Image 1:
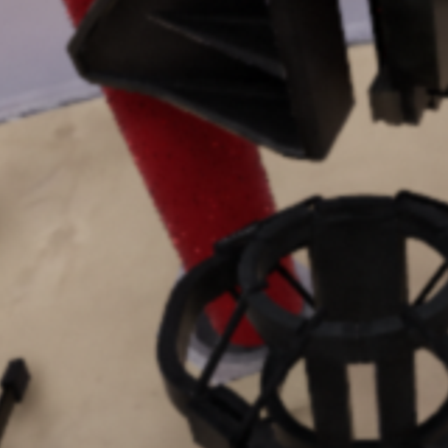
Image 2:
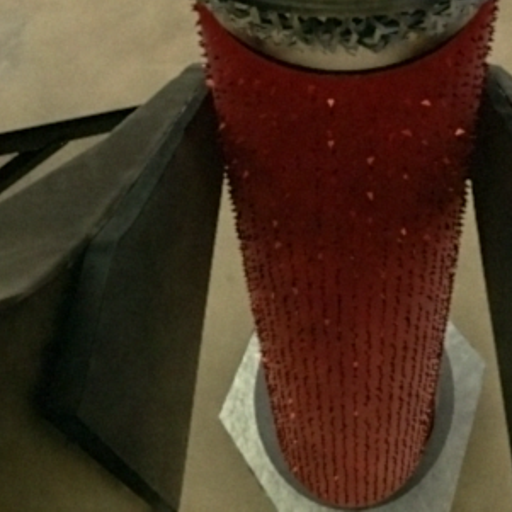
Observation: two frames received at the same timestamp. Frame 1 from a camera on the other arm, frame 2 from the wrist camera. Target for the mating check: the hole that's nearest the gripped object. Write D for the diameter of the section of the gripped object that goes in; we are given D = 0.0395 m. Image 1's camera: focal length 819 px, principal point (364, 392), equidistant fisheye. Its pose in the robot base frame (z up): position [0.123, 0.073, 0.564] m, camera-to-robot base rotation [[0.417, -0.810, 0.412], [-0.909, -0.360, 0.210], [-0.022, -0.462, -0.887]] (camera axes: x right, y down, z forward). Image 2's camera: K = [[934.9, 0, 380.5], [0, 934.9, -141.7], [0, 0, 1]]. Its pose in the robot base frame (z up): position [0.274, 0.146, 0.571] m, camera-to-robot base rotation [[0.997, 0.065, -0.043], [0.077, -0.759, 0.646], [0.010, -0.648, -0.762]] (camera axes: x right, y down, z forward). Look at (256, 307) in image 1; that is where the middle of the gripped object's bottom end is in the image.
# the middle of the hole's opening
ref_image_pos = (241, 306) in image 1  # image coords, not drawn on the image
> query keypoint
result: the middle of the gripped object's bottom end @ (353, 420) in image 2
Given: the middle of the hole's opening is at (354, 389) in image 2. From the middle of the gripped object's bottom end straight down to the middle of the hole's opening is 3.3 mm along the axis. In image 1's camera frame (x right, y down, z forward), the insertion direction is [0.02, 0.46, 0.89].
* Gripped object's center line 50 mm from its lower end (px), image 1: (224, 224)

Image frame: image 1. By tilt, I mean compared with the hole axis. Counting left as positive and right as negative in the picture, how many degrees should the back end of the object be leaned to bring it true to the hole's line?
-4.9°

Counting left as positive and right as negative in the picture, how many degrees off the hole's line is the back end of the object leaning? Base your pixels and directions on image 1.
4.9°

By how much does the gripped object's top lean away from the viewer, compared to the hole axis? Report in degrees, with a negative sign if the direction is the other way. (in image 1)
4.0
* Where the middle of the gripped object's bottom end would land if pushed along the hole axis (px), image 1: (257, 312)
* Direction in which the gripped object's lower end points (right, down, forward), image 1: [0.12, 0.50, 0.86]
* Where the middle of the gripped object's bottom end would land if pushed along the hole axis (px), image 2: (353, 423)
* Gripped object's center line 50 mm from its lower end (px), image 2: (352, 348)
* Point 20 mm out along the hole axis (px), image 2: (353, 372)

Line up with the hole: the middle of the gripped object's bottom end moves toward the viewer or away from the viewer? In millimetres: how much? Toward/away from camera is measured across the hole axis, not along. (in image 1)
Away, 5 mm

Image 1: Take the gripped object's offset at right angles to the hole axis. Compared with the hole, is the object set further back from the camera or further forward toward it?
Further forward
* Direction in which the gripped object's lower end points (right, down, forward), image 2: [-0.02, 0.73, 0.69]

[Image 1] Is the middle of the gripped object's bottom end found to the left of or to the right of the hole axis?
Right

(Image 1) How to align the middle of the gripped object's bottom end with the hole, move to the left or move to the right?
Left
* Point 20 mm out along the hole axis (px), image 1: (233, 278)

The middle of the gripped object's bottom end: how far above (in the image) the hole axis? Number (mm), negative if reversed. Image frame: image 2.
-8

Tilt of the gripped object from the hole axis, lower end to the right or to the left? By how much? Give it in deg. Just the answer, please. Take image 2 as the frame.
Left, 0.3°
